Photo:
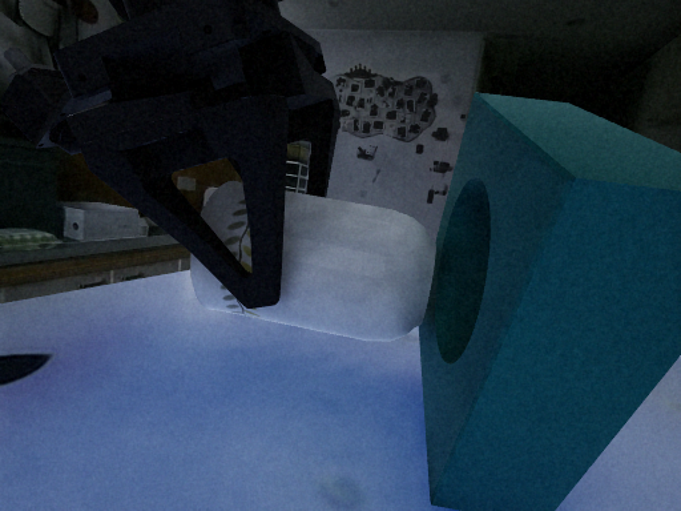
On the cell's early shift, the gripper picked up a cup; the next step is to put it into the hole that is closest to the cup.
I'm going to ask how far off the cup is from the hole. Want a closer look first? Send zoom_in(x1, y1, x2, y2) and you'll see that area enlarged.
zoom_in(180, 100, 570, 490)
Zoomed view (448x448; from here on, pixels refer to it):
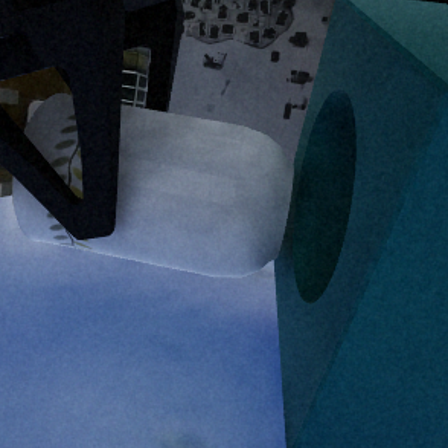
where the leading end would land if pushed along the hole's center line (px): [290, 212]
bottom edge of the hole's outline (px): [303, 300]
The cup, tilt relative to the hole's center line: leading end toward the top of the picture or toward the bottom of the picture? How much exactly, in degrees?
2 deg down
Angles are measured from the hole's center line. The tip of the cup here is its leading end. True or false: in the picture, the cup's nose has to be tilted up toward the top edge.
True
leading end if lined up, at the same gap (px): [309, 194]
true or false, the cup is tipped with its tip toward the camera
true
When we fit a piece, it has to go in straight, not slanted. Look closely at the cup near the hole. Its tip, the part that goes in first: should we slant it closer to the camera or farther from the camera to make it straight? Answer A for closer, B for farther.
B
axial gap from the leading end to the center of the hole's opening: 0.003 m
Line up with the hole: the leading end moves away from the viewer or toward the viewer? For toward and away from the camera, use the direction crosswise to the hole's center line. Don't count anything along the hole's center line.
toward
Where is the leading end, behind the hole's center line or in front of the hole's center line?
behind
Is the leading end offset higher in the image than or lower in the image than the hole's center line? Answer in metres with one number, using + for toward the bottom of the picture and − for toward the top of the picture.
0.007
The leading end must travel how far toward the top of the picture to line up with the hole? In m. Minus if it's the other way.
0.007
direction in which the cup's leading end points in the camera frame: [0.97, 0.18, -0.14]
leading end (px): [283, 211]
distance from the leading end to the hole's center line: 0.041 m
